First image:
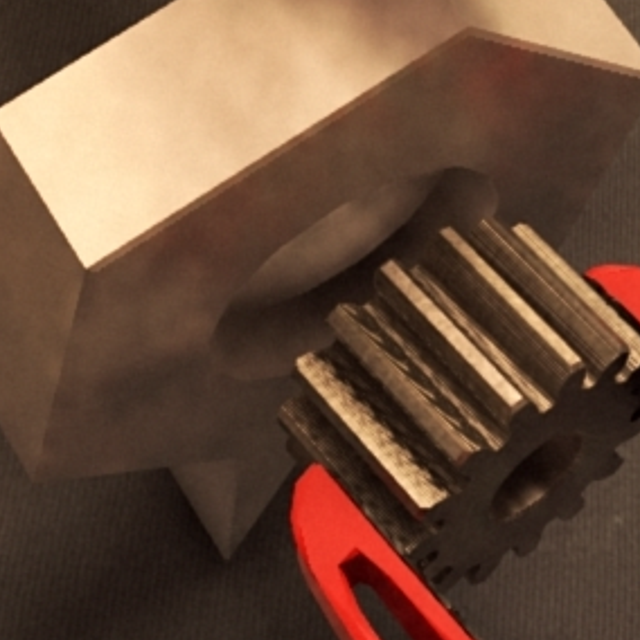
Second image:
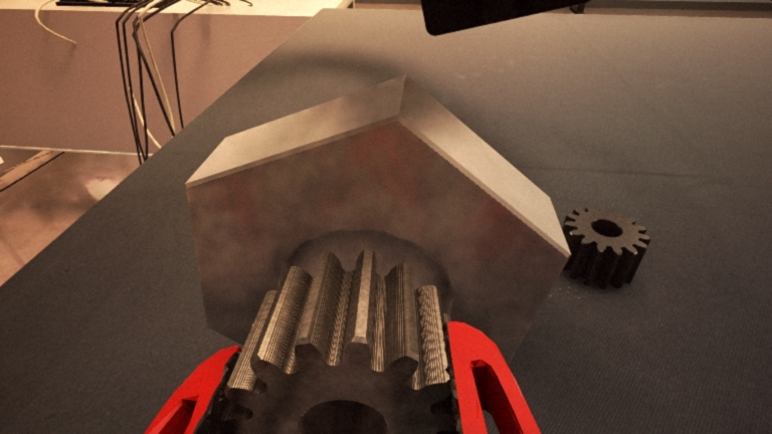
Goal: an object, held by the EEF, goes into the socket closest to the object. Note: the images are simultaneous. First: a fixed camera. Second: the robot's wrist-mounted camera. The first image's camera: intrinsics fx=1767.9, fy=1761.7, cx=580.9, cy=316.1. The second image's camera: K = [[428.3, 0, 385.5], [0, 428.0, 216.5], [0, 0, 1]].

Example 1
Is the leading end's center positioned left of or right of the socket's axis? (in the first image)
Right

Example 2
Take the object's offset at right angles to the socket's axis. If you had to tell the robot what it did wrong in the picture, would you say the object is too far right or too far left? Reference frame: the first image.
I'd say it's too far right.

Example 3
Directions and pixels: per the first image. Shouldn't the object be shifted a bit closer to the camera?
No

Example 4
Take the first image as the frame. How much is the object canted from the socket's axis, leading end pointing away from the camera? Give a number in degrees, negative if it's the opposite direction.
7.1

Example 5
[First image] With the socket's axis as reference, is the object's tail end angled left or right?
Right

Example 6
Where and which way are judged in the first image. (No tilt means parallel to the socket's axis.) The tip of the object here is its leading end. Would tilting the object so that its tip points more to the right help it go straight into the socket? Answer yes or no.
yes
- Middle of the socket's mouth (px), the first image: [357, 277]
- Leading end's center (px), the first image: [411, 340]
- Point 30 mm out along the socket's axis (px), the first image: [480, 458]
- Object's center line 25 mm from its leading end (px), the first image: [535, 474]
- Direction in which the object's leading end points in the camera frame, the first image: [-0.65, -0.65, 0.39]
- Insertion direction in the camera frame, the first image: [-0.56, -0.78, 0.29]
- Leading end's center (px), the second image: [355, 328]
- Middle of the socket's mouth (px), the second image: [365, 297]
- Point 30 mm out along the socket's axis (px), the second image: [344, 411]
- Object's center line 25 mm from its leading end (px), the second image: [344, 429]
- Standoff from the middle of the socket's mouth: 12.7 mm
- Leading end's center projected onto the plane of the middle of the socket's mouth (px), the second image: [363, 287]
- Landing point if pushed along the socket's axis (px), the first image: [359, 264]

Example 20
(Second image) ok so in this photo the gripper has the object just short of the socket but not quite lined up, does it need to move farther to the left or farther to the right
farther to the right

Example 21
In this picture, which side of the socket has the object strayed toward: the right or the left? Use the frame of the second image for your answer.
It has strayed toward the left.

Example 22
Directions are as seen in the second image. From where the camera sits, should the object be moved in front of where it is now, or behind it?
behind

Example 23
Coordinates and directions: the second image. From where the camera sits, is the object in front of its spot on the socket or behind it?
in front
